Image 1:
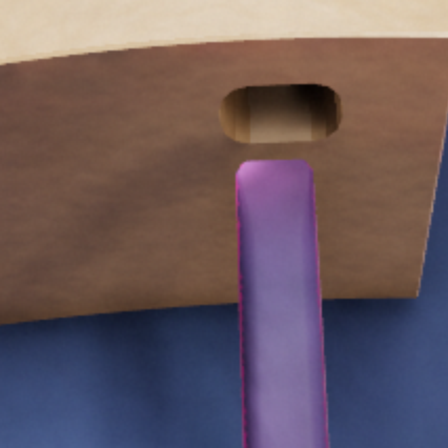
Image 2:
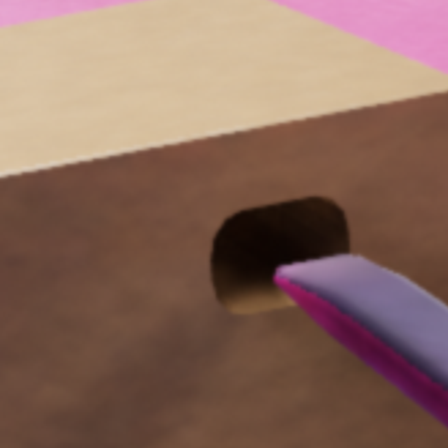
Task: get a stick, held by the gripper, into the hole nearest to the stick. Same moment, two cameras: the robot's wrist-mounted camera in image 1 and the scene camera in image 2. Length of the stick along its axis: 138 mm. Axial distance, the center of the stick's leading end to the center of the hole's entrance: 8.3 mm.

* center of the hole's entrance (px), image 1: (281, 114)
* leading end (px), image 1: (274, 162)
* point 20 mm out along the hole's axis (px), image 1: (288, 265)
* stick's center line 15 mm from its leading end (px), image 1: (279, 286)
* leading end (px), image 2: (311, 265)
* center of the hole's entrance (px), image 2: (280, 255)
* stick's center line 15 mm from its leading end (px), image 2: (396, 327)
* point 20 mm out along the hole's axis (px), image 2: (389, 328)
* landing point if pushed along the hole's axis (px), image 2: (269, 237)
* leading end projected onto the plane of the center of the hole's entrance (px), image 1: (271, 103)
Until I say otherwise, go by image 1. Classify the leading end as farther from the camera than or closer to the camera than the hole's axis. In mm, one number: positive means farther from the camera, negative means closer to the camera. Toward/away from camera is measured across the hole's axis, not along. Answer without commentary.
-2
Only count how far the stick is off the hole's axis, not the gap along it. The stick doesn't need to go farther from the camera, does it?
Yes, it does.
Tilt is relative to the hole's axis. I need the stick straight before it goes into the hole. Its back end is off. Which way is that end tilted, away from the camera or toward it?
Away from the camera.
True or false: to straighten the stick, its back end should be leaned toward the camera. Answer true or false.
true
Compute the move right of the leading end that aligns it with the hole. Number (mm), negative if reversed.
+1
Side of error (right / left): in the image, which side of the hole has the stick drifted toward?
Left
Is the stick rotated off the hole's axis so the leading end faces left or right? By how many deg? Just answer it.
0°
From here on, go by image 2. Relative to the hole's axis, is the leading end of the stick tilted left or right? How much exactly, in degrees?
0°
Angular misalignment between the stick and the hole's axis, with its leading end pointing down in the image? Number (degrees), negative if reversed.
-2
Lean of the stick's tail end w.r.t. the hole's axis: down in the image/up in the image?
down
